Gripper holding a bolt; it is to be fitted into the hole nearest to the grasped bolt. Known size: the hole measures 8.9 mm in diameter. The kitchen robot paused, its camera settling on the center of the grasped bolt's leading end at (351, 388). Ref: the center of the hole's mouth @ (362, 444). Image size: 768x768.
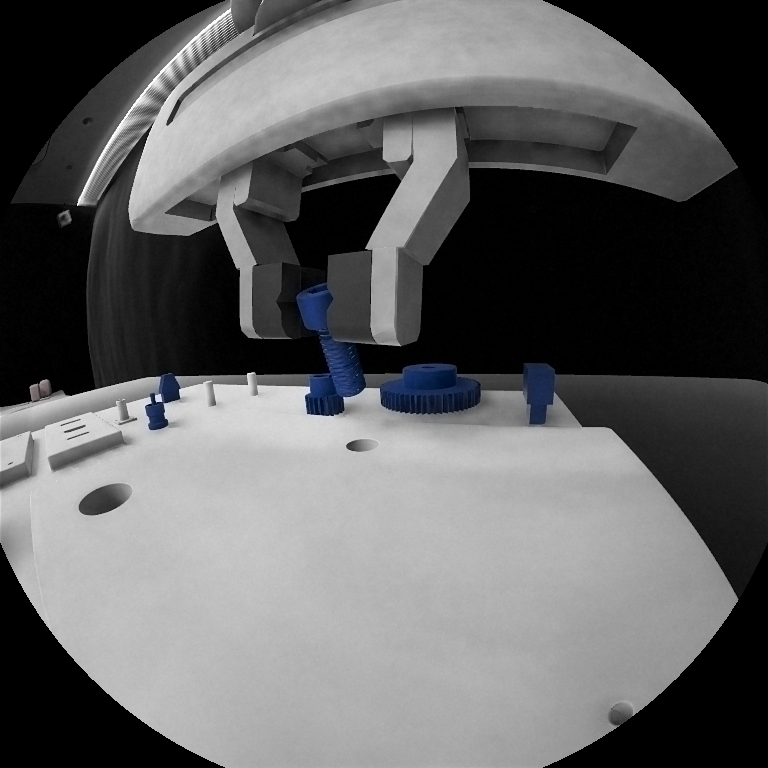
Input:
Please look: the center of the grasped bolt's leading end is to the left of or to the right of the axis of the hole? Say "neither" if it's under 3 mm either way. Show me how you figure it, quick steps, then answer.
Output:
Lower end at (351, 388), hole at (362, 444)
Gap along the axis ≈ 16.0 mm
Pushed straight in, it lands at (356, 443)
Its miss has a component of 5.9 px to the left
Scale that way ≈ 3.55 px/mm
Offset = 5.9 / 3.55 = 1.7 mm
So: neither
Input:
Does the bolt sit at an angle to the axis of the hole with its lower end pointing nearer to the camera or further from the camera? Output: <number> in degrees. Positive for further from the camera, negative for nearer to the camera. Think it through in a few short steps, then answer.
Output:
If it were straight, the bolt would be seen about 79° from end-on
It's seen about 59° from end-on
Its upper end leans 79 - 59 = 20° nearer to the camera, so its lower end points further from the camera
So: +20
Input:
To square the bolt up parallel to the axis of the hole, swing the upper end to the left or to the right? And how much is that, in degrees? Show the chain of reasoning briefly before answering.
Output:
Lower end at (351, 388)
20 mm back along its center line: (331, 319)
If it were straight, that would be at (345, 313)
The difference has a component of 14.0 px to the left
At about 3.99 px/mm, that's 14.0 / 3.99 = 3.5 mm
Its upper end leans asin(3.5 / 20) = 10° that way, so its lower end points to the right
So: 10 deg right
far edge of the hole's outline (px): (361, 438)
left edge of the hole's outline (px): (346, 445)
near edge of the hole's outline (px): (363, 450)
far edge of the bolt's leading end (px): (350, 380)
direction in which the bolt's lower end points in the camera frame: [0.19, 0.83, 0.53]
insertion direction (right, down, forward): [0.06, 0.98, 0.19]
